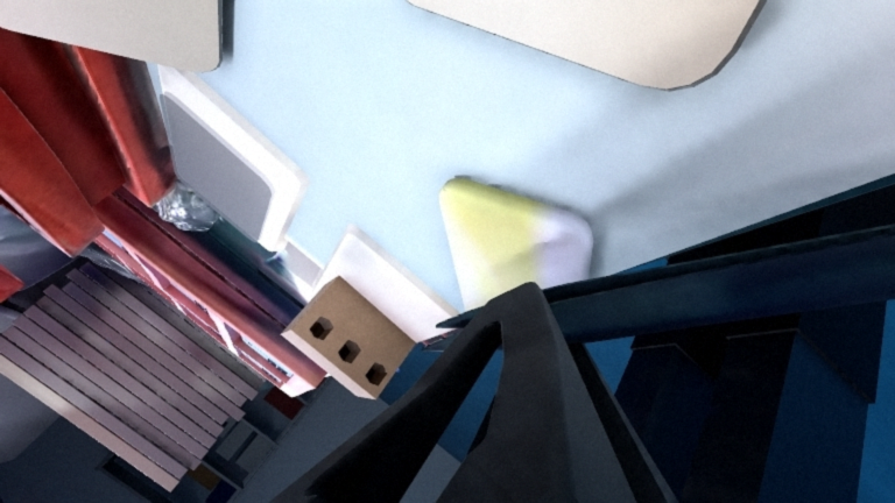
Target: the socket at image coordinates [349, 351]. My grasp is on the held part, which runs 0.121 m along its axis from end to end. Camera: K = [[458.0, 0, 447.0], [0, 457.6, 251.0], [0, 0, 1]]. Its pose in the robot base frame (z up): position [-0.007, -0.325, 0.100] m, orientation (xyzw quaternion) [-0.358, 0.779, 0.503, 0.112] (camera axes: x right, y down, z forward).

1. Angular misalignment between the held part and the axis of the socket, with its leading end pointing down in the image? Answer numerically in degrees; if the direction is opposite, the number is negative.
3
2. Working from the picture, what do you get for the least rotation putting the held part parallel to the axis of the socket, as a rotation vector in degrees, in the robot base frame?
[-9, 0, 8]
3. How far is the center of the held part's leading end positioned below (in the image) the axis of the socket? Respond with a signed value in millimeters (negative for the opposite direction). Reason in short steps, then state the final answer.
Leading end at (429,337), socket at (349,351)
Gap along the axis ≈ 151.8 mm
Pushed straight in, it lands at (320,352)
Its miss has a component of 1.2 px down in the image
Scale that way ≈ 1.69 px/mm
Offset = 1.2 / 1.69 = 0.7 mm
Answer: 0.7
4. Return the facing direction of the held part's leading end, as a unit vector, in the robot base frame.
[0.17, 0.97, 0.16]
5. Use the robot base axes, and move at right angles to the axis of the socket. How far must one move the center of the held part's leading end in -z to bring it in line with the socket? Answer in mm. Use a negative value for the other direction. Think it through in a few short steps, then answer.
Move right ≈ 17.6 mm, along [-0.80, 0.02, -0.60]
Move down in the image ≈ -0.7 mm, along [-0.60, 0.02, 0.80]
z: 17.6 × -0.6 + -0.7 × 0.8 = -11.1 mm
Answer: 11.1
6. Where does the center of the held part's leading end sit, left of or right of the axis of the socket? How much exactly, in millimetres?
left, 17.6 mm
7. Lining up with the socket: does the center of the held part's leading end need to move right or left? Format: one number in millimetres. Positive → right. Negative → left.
17.6
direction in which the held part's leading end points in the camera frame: [-0.64, 0.24, 0.73]
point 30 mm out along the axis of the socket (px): (364,349)
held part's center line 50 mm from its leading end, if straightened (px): (527,324)
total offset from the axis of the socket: 17.6 mm
